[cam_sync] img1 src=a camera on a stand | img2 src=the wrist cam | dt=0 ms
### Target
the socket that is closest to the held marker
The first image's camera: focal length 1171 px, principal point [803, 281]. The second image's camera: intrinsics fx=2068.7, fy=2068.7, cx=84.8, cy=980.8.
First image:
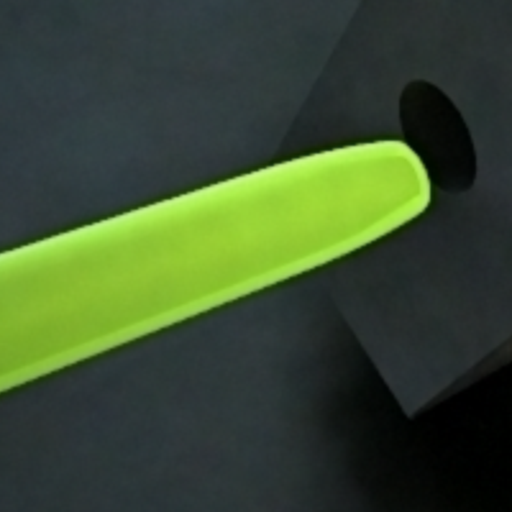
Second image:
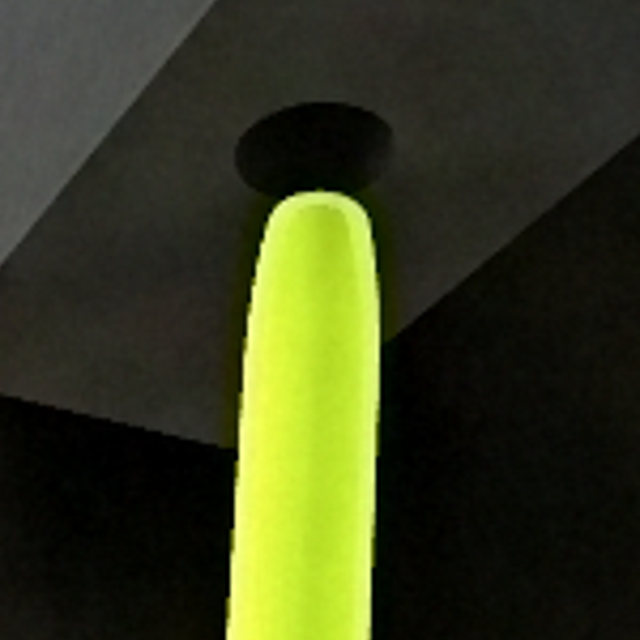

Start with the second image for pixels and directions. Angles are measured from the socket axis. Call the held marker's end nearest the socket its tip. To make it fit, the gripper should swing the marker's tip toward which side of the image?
Left
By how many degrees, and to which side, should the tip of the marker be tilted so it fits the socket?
5° to the left
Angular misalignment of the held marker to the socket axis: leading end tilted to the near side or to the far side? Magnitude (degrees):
1 degree to the near side
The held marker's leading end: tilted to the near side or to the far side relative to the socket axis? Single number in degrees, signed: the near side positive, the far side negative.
+1
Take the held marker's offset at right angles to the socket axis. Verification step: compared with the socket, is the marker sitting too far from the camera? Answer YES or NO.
YES
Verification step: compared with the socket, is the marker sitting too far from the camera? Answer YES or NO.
YES
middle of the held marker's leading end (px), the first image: [413, 174]
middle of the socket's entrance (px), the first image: [437, 138]
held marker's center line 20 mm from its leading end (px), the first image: [251, 232]
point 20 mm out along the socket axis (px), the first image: [285, 197]
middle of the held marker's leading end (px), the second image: [319, 214]
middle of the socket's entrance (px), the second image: [315, 154]
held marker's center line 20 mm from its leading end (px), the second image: [308, 415]
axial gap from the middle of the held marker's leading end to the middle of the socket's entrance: 3.7 mm
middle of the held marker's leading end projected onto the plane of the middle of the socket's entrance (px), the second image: [317, 178]
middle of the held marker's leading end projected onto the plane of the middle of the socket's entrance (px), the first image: [438, 163]
